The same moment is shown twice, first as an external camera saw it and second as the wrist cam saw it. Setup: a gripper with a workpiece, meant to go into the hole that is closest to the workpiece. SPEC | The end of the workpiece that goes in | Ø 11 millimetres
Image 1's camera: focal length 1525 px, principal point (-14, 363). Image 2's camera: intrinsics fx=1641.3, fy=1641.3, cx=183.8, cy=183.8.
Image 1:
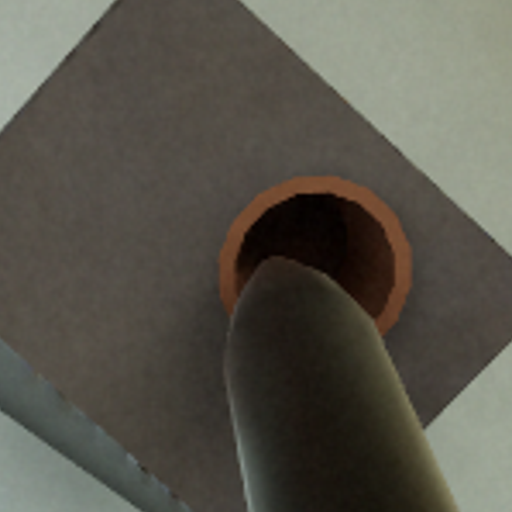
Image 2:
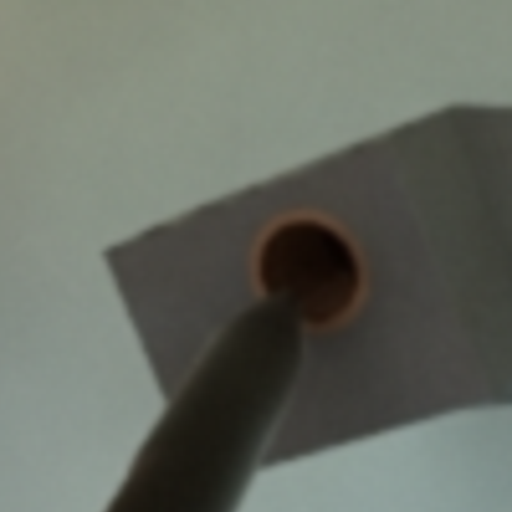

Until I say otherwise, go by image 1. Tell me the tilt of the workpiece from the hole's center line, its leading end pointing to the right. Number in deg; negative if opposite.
0.9
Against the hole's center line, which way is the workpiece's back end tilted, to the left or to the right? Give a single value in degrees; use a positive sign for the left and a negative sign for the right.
0.9
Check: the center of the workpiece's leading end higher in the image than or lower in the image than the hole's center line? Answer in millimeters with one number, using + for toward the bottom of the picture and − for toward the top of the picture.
0
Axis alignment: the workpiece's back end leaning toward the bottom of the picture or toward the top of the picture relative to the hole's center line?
Down
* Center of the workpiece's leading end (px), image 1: (276, 274)
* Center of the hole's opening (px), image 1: (314, 272)
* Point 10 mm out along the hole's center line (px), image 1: (335, 289)
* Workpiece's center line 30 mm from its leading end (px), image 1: (328, 436)
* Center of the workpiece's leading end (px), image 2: (287, 301)
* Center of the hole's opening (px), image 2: (308, 272)
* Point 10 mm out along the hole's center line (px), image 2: (276, 293)
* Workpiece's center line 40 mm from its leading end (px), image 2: (204, 447)
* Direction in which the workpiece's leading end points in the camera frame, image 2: [0.27, -0.30, 0.91]
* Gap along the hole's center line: 3 mm
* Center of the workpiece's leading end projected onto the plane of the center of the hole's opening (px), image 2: (296, 295)
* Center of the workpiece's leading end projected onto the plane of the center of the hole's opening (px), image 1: (271, 269)
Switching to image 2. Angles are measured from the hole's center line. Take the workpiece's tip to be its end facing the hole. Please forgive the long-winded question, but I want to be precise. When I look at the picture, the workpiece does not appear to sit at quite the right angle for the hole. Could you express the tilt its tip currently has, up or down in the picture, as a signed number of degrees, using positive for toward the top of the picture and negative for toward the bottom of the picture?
+5.5°
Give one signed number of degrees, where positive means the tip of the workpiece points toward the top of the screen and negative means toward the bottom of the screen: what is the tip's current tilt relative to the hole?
5.5
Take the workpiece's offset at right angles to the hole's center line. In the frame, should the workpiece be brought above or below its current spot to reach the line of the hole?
Above
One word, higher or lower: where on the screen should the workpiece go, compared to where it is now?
higher
